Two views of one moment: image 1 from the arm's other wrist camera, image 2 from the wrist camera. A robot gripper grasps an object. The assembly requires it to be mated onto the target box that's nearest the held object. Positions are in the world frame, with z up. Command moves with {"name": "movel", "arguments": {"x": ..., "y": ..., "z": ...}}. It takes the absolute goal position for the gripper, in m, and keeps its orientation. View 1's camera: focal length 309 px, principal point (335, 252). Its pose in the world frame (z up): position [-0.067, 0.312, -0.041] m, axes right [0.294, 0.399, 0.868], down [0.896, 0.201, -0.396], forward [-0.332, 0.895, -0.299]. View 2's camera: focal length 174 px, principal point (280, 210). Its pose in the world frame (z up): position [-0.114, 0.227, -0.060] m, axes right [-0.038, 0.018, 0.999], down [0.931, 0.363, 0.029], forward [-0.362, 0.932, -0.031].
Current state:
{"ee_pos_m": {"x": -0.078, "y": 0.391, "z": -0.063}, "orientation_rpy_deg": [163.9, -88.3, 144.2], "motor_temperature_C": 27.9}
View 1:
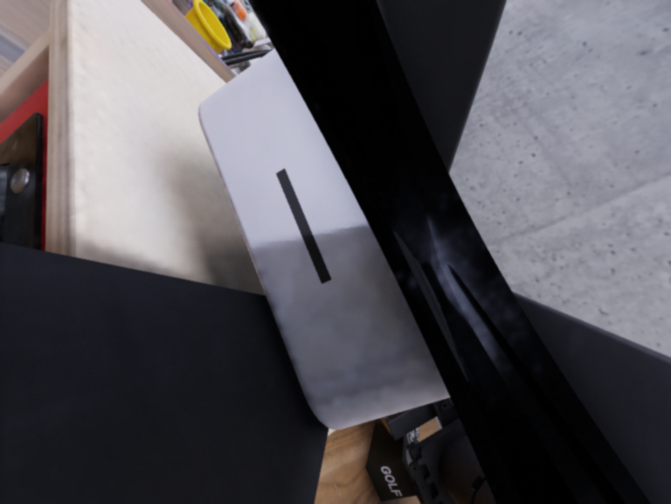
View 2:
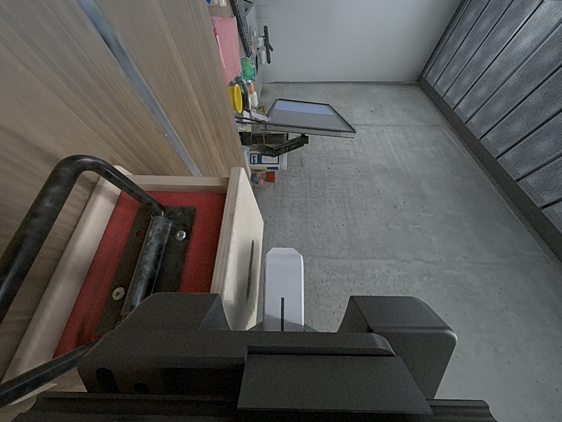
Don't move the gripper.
{"name": "movel", "arguments": {"x": -0.078, "y": 0.391, "z": -0.063}}
